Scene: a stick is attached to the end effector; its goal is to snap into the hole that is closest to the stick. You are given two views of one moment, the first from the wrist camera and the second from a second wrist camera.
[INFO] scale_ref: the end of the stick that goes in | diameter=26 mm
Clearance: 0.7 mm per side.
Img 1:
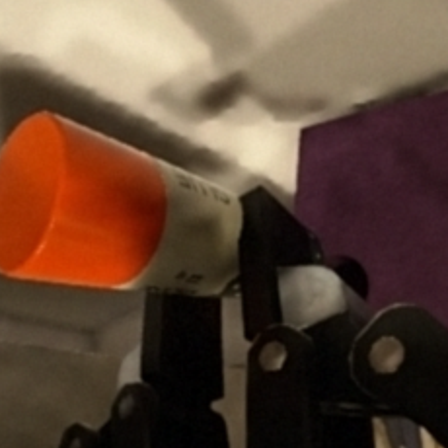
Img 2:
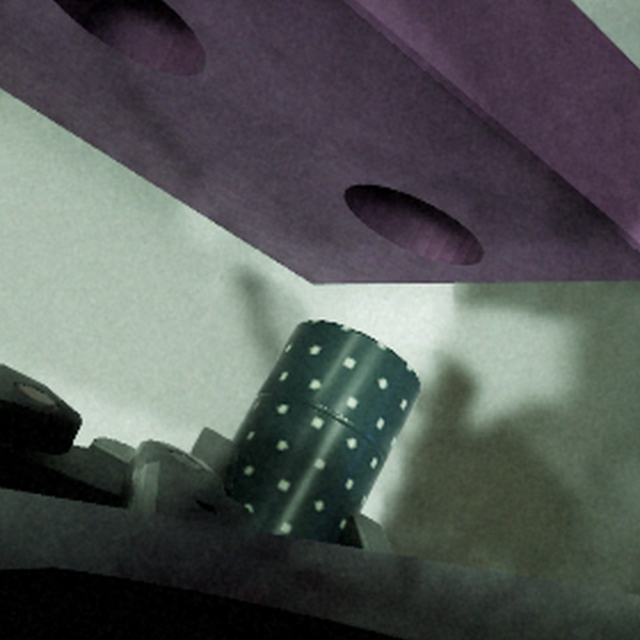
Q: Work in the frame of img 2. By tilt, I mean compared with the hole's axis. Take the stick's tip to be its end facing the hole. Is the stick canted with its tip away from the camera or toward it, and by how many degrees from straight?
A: Tip away from the camera, 11°

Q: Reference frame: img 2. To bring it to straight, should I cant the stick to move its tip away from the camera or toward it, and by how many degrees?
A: Tip toward the camera, 11°

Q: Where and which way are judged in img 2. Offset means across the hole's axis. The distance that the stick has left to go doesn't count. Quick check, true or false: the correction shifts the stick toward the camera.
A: True

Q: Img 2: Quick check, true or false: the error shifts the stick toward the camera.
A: False

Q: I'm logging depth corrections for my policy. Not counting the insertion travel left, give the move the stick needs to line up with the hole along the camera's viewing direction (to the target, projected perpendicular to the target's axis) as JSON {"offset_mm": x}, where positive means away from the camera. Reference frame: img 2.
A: {"offset_mm": -5}

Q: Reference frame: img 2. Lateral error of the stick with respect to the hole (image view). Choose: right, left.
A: Right

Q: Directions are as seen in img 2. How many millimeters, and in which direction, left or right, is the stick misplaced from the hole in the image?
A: 1 mm, right

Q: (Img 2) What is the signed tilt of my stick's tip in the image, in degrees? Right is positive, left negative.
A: 2°

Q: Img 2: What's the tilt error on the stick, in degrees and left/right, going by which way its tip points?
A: 2° right

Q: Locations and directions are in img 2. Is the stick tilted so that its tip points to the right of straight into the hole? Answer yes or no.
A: yes
